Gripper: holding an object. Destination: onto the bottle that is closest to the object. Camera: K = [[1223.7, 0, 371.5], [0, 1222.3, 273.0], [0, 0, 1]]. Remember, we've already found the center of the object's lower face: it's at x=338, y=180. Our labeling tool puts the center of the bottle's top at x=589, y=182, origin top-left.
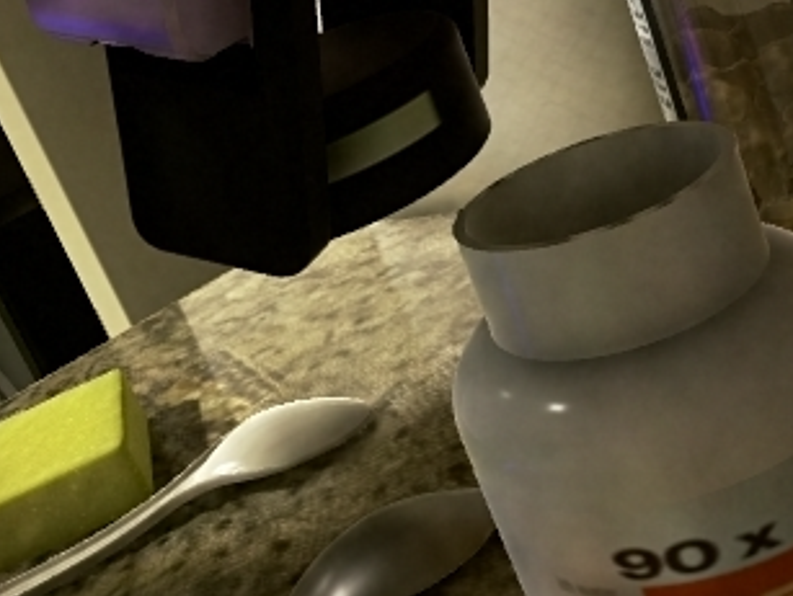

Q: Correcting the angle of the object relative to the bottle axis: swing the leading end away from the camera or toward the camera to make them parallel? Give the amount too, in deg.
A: toward, 3.2°

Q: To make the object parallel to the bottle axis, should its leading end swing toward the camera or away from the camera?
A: toward

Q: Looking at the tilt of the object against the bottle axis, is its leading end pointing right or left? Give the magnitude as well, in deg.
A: left, 0.4°

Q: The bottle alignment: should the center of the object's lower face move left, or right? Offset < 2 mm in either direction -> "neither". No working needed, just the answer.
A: right

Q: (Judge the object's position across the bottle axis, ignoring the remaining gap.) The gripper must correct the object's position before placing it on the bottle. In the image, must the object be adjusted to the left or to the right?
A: To the right

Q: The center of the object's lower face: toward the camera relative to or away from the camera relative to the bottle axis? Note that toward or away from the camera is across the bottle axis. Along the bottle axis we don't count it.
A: away

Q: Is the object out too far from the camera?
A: Yes
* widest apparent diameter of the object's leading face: 327 px
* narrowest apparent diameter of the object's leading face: 98 px
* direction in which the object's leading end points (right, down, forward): [0.36, 0.86, 0.37]
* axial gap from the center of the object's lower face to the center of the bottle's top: 9.1 mm
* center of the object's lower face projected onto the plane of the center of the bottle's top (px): x=365, y=245
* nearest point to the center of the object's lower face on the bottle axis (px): x=564, y=111
